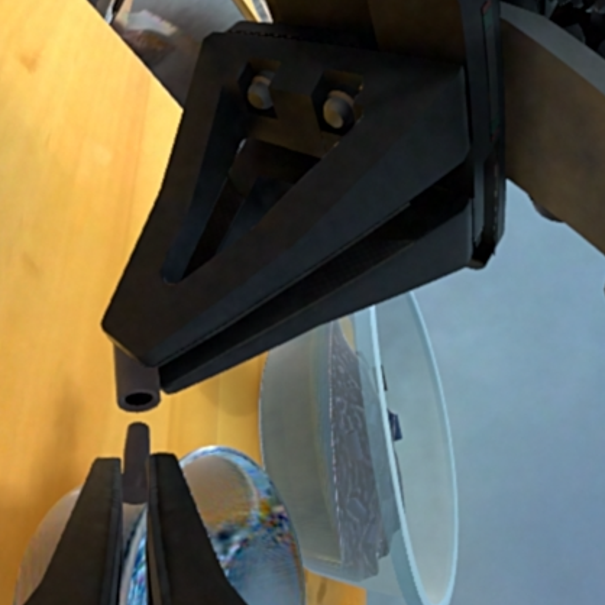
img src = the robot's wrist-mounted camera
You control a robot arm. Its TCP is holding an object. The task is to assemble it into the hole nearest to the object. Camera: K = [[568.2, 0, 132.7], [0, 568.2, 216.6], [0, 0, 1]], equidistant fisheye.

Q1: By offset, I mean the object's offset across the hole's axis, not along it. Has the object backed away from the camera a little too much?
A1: Yes
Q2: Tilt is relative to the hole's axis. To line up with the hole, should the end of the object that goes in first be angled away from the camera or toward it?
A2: toward
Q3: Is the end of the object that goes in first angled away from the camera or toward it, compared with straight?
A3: away
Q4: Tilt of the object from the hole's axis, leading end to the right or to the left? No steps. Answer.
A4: right
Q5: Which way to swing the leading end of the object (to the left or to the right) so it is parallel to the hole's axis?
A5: left
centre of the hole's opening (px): (139, 401)
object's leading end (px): (138, 428)
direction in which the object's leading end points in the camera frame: [0.06, -0.49, 0.87]
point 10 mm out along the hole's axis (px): (142, 447)
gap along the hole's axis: 2 mm
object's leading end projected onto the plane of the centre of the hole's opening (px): (137, 420)
